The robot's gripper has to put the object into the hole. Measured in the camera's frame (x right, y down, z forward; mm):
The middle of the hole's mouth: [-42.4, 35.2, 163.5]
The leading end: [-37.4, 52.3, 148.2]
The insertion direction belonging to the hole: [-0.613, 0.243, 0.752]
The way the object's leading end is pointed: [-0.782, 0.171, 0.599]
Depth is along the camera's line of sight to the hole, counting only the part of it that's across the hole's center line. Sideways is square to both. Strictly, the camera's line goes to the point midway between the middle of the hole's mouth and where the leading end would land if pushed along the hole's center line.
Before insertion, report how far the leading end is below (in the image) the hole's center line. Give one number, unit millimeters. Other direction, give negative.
20.8
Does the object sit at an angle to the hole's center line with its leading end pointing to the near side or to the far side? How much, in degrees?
near side, 14°
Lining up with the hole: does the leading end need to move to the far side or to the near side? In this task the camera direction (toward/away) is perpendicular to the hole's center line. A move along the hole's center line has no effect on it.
far side
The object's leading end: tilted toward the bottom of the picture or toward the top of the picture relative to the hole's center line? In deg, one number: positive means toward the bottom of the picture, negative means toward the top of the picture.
-3
